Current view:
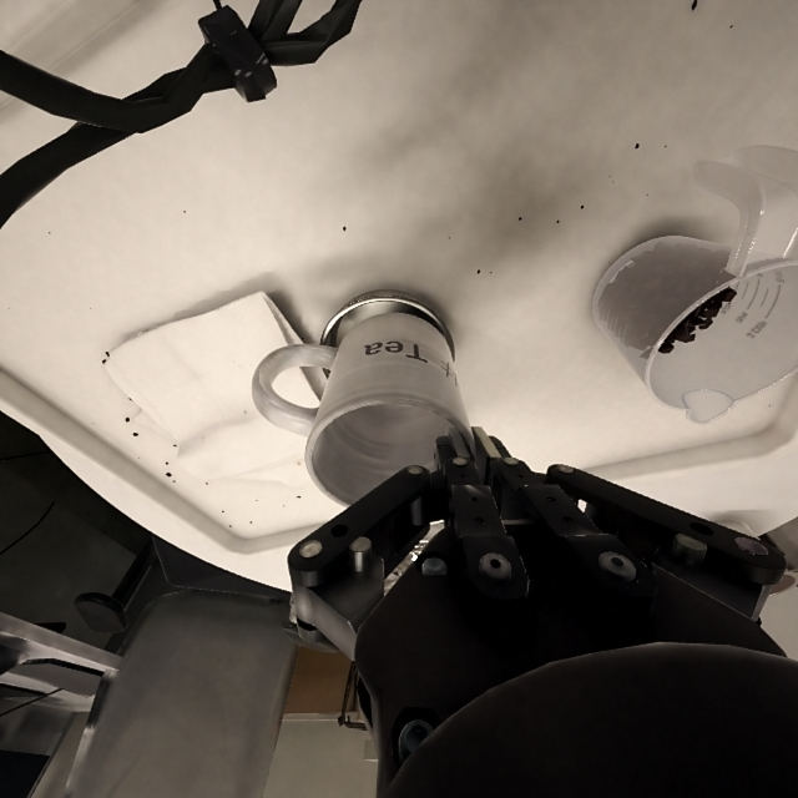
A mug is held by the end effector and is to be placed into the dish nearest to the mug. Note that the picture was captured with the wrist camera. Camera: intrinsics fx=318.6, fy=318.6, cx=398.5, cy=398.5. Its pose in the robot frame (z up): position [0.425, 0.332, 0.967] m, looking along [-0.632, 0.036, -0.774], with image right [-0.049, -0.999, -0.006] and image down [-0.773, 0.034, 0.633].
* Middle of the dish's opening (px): [387, 361]
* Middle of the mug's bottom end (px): [394, 366]
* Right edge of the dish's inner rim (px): [448, 364]
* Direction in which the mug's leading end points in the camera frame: [0.00, -0.59, 0.81]
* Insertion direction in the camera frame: [0.01, -0.63, 0.77]
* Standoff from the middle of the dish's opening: 6 mm
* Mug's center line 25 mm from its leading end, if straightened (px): [393, 387]
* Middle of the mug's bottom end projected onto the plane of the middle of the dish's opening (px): [394, 362]
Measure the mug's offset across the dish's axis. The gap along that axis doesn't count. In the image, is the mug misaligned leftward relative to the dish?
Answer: No
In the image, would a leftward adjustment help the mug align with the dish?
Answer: Yes
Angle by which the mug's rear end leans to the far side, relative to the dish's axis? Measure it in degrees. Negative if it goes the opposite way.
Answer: -3
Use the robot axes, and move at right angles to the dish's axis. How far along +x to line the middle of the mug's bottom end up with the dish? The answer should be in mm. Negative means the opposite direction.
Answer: 1
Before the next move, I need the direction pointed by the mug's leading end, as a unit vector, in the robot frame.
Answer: [-0.06, 0.01, -1.00]
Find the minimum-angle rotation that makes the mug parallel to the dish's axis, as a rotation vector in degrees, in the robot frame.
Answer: [0, -3, 0]
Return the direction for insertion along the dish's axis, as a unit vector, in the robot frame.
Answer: [0.00, 0.00, -1.00]
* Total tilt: 3°
